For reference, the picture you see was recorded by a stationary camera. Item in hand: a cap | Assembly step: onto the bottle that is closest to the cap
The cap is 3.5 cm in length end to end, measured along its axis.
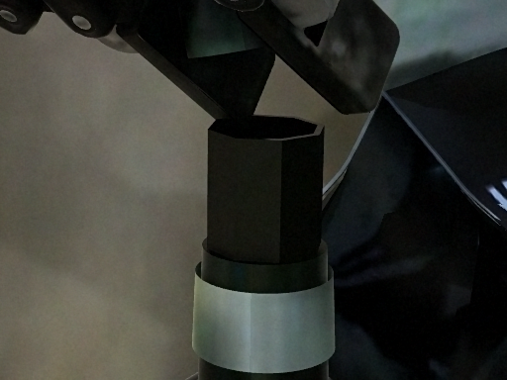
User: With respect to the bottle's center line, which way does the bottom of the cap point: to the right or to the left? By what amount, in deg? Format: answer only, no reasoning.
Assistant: right, 11 deg
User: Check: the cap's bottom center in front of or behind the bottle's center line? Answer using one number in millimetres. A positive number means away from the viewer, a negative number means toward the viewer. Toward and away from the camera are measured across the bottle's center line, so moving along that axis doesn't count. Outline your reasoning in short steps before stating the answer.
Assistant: Bottom at (260, 44), bottle at (266, 126)
Gap along the axis ≈ 18.1 mm
Pushed straight on, it lands at (259, 129)
Its miss has a component of 3.1 px toward the viewer
Scale that way ≈ 1.05 px/mm
Offset = 3.1 / 1.05 = 3.0 mm
=> -3.0
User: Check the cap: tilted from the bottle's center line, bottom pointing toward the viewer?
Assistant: yes
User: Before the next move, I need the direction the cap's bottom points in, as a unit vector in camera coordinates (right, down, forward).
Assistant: [0.18, 0.97, 0.14]
